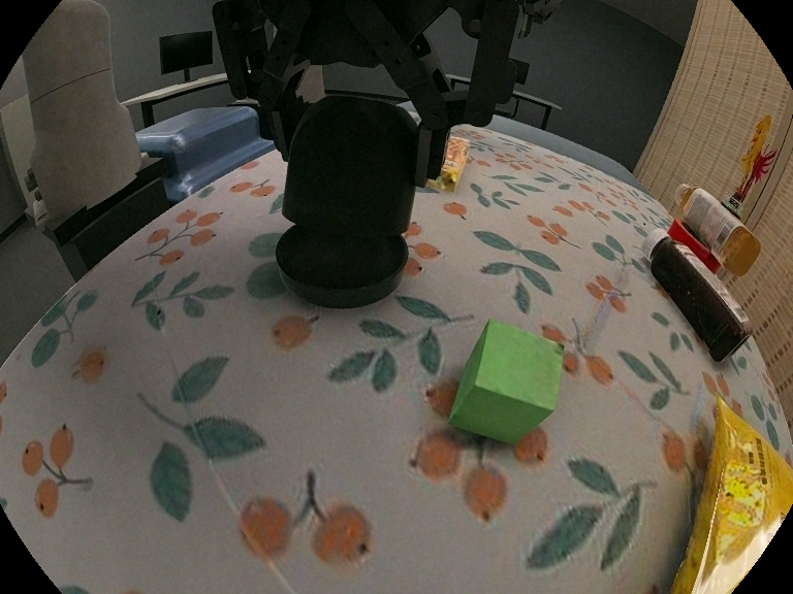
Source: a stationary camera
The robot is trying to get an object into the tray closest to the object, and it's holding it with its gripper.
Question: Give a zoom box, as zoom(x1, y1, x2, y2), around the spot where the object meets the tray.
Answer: zoom(220, 20, 530, 330)
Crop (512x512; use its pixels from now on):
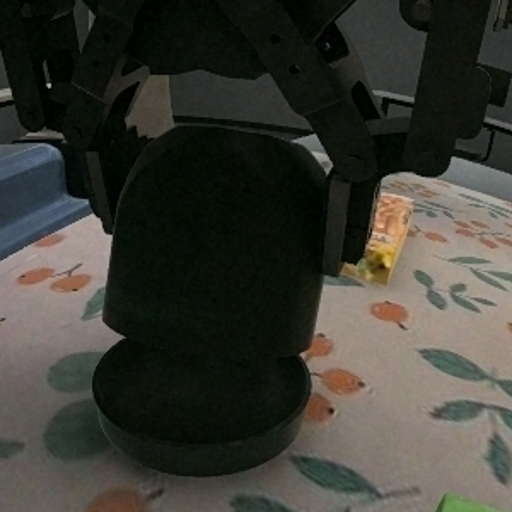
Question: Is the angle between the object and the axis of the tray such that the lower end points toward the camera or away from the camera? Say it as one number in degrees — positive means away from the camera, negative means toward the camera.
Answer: -15
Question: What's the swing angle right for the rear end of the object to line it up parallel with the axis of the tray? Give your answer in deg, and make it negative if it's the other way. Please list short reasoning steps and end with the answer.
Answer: Lower end at (208,322)
50 mm back along its center line: (230,186)
If it were straight, that would be at (214,189)
The difference has a component of 16.6 px right
At about 3.05 px/mm, that's 16.6 / 3.05 = 5.4 mm
Its rear end leans asin(5.4 / 50) = 6° that way, so its lower end points left
Answer: -6
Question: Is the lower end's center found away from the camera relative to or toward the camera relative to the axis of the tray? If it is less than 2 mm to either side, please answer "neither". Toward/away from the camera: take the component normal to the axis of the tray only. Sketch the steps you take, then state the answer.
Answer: Lower end at (208,322), tray at (202,372)
Gap along the axis ≈ 19.5 mm
Pushed straight in, it lands at (206,366)
Its miss has a component of 6.1 px away from the camera
Scale that way ≈ 1.49 px/mm
Offset = 6.1 / 1.49 = 4.1 mm
Answer: away
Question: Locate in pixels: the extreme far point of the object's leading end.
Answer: (206,299)
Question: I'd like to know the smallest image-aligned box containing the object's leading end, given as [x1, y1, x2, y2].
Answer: [102, 297, 312, 359]
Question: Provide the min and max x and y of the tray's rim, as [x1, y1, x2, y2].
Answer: [98, 320, 304, 443]
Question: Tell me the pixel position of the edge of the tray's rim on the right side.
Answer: (305,374)
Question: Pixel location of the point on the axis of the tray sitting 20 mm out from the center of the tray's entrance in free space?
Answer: (203,326)
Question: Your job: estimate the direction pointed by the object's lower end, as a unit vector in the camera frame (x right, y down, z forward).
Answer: [-0.19, 0.86, 0.47]
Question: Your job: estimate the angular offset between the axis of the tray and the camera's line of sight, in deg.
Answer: 55°
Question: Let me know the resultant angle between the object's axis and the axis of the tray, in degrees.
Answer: 16°
